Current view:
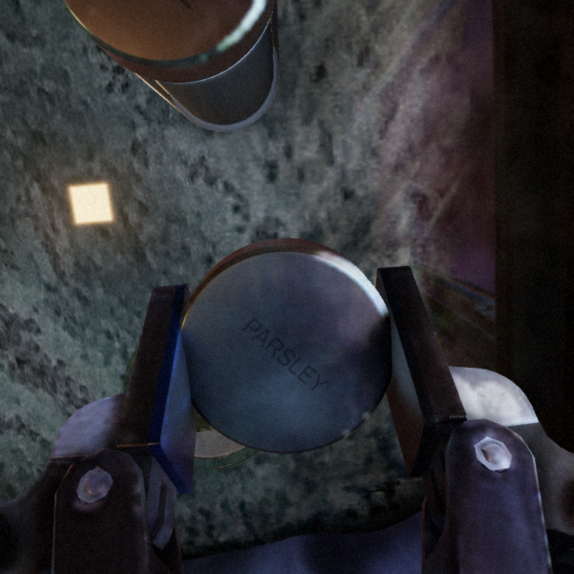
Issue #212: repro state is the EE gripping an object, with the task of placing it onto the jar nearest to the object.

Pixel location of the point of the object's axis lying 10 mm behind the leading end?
(285, 350)
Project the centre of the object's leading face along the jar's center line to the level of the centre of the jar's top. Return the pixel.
(285, 327)
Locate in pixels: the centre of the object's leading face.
(285, 335)
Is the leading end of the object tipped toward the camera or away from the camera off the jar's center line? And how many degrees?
toward, 1°
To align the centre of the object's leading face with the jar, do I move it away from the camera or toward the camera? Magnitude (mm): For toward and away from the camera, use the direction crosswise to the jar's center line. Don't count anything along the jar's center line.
away, 24 mm
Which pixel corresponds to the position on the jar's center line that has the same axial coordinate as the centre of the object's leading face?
(197, 415)
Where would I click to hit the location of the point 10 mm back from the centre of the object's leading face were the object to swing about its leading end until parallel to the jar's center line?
(285, 349)
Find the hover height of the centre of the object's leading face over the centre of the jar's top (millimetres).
6 mm
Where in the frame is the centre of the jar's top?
(202, 403)
